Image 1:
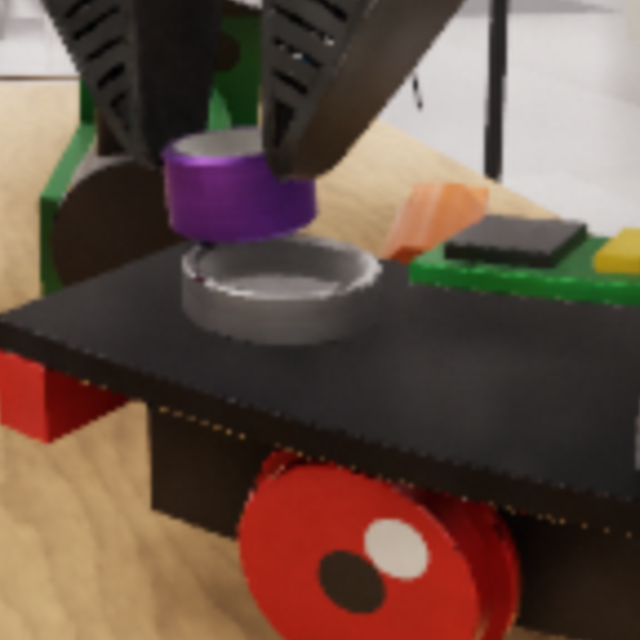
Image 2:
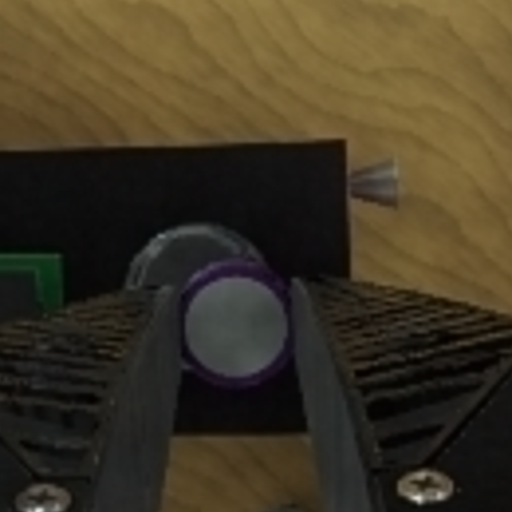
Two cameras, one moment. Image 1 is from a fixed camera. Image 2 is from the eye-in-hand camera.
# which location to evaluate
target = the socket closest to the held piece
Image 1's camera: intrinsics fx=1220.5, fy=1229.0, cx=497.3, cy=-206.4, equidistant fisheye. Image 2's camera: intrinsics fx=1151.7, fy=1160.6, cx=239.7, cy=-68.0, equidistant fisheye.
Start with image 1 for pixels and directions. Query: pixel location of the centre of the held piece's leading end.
(244, 222)
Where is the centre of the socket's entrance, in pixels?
(281, 262)
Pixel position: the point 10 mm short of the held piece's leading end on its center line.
(235, 141)
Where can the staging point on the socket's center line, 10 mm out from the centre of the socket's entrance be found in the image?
(282, 180)
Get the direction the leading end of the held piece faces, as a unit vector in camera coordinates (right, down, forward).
[0.08, 1.00, -0.05]
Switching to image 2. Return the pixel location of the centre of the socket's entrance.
(195, 300)
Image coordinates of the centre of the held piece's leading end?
(236, 317)
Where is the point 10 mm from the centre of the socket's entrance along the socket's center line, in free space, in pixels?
(185, 311)
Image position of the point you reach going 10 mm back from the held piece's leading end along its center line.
(235, 327)
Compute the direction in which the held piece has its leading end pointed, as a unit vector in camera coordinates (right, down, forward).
[0.01, 0.19, 0.98]
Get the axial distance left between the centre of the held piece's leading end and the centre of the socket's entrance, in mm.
3.1 mm
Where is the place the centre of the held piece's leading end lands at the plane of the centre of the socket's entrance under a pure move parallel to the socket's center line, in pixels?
(238, 313)
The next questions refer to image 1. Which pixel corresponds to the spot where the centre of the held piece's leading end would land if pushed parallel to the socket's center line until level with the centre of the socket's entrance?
(244, 246)
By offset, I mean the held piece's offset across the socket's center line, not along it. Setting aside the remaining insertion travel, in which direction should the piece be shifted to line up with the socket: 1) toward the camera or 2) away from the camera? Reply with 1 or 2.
1
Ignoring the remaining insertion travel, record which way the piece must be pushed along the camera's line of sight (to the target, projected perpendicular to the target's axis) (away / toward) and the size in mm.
Toward, 5.4 mm
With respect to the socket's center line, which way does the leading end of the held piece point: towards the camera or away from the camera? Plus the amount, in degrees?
Towards, 1°
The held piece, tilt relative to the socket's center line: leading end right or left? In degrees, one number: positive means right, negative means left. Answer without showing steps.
7
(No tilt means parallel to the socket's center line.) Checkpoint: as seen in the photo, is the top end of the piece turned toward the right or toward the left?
left
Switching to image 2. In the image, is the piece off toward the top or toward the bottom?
Bottom
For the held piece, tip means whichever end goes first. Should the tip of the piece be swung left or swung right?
It should be swung right.
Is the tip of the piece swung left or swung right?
It's swung left.
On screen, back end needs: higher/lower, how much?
Lower, 3°
